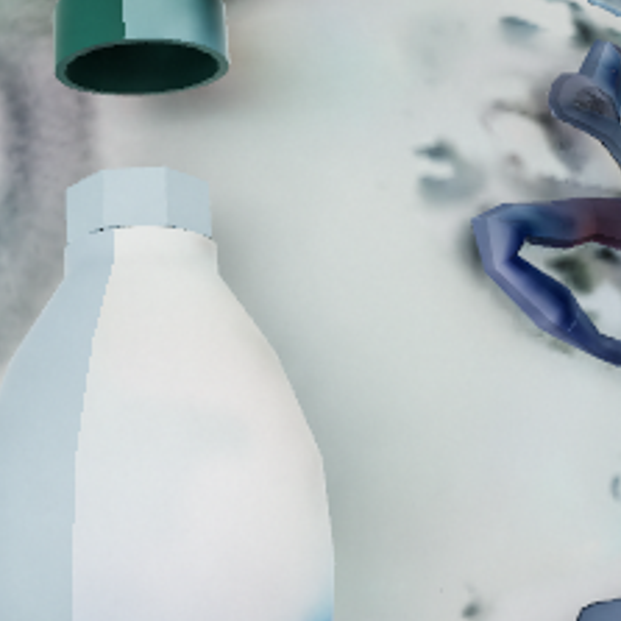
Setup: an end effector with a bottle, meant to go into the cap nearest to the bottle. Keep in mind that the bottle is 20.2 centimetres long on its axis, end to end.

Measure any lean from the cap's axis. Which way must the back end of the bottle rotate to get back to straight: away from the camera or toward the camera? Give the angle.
Away from the camera, 11.7°
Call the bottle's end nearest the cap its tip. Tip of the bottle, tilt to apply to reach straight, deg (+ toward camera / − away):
11.7°
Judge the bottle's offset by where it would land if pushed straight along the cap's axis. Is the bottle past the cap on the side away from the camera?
Yes
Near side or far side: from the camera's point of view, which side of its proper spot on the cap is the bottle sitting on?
Far side
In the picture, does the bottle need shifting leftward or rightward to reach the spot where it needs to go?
It needs shifting rightward.
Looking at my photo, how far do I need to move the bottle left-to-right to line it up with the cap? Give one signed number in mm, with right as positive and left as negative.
+1.8 mm
